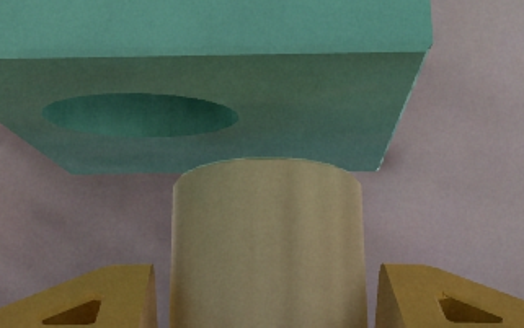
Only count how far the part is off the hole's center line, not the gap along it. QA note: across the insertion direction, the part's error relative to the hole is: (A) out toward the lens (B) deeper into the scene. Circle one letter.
B
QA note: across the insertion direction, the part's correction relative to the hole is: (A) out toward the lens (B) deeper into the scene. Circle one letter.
A
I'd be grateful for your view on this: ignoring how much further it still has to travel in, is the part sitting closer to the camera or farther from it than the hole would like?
farther
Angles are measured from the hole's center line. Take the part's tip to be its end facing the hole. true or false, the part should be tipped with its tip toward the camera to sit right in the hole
true
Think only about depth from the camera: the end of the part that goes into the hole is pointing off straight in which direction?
Away from the camera
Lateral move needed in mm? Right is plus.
-12.9 mm
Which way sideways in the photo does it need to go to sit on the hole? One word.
left
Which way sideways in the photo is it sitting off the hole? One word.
right
